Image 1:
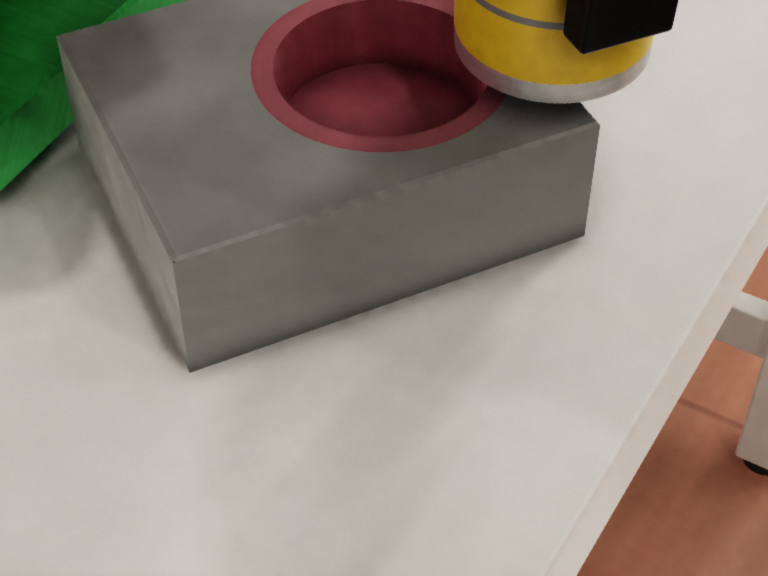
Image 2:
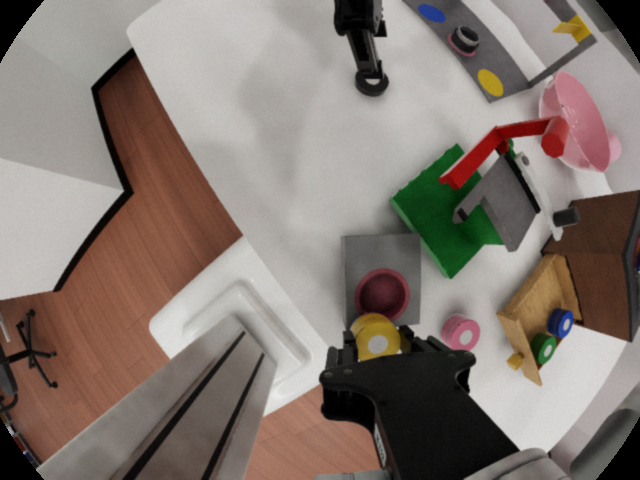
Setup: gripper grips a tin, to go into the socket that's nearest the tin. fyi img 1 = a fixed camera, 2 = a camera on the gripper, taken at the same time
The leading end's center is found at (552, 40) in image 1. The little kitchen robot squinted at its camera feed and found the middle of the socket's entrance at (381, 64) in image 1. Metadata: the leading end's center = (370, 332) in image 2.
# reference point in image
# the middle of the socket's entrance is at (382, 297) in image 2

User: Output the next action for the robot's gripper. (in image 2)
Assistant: Move the tin 0.010 m right and 0.031 m up in the image. Then guide it straight in.
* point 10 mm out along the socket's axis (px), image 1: (381, 22)
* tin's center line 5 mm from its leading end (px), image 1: (554, 19)
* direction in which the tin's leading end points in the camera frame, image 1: [0.01, 0.68, 0.74]
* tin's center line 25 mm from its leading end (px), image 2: (377, 343)
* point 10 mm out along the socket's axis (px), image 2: (386, 299)
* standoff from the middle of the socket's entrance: 0.004 m
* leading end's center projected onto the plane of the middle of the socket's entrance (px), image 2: (369, 331)
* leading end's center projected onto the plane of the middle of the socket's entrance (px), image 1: (550, 56)
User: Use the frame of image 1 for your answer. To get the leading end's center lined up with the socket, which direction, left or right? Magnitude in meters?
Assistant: left, 0.032 m
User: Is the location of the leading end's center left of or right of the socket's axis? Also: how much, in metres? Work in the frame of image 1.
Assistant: right, 0.032 m
